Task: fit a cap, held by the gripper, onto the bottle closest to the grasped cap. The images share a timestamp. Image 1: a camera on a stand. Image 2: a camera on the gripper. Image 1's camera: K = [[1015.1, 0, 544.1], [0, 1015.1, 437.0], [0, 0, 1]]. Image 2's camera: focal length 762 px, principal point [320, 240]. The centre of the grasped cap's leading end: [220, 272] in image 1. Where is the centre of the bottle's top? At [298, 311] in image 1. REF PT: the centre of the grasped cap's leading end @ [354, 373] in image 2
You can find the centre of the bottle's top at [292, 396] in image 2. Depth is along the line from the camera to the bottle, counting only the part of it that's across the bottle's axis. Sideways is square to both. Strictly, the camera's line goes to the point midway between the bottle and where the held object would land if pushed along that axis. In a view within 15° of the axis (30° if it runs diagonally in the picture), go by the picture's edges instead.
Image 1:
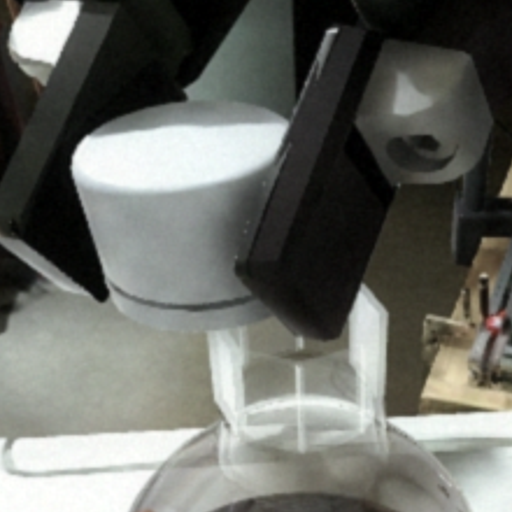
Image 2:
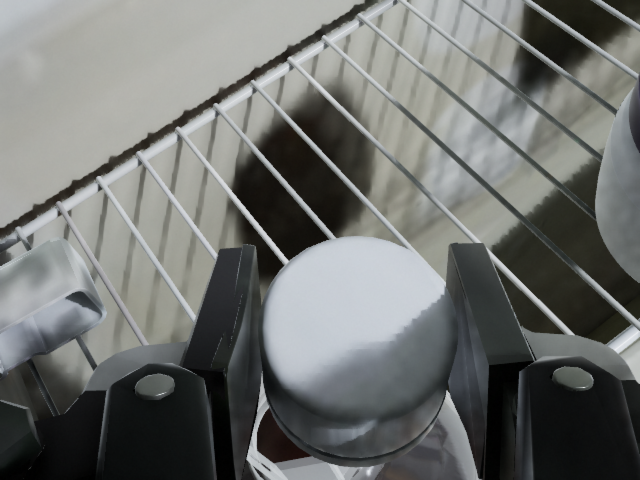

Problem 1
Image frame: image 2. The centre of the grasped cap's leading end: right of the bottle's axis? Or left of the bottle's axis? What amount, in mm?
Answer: 11.4 mm right

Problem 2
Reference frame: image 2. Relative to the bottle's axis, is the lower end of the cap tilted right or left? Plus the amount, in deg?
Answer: 7° left
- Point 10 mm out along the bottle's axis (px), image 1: [295, 254]
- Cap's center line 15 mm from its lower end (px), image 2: [353, 337]
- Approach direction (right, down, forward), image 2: [0.17, 0.51, 0.84]
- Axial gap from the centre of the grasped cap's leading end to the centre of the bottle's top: 4.1 mm
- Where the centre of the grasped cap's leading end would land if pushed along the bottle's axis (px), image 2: [357, 382]
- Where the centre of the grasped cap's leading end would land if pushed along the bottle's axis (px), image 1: [222, 295]

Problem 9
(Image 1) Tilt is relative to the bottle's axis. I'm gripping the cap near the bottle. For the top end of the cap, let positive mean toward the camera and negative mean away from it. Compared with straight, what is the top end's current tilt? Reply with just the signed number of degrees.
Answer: -3

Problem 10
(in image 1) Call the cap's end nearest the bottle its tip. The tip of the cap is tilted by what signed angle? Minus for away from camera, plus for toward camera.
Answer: +3°
